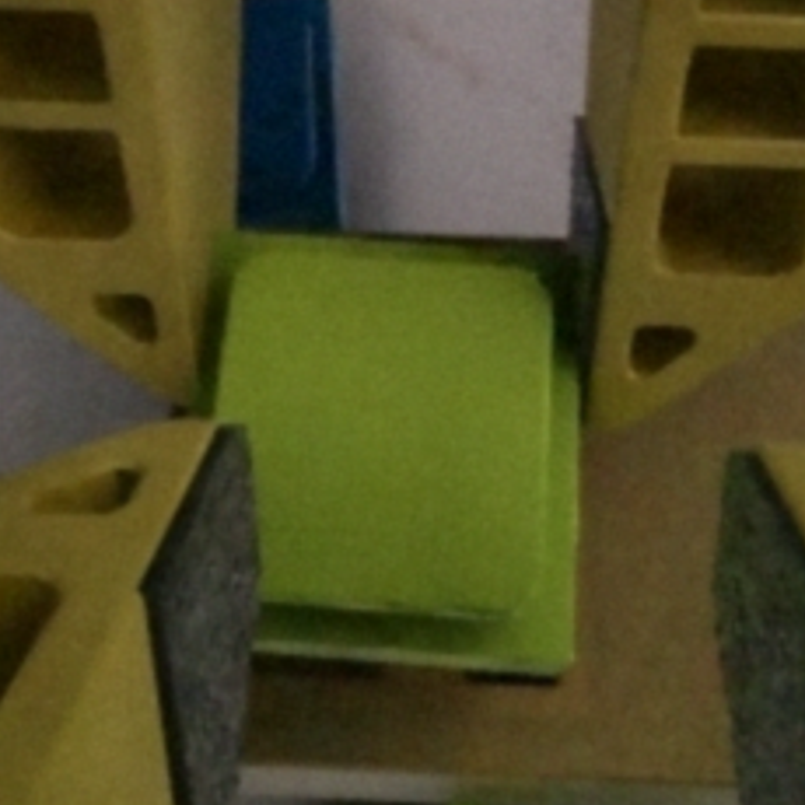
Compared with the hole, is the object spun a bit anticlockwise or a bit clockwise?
clockwise

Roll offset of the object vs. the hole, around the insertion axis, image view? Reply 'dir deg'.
cw 2

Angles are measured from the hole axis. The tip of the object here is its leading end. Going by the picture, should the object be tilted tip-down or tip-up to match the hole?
tip-down
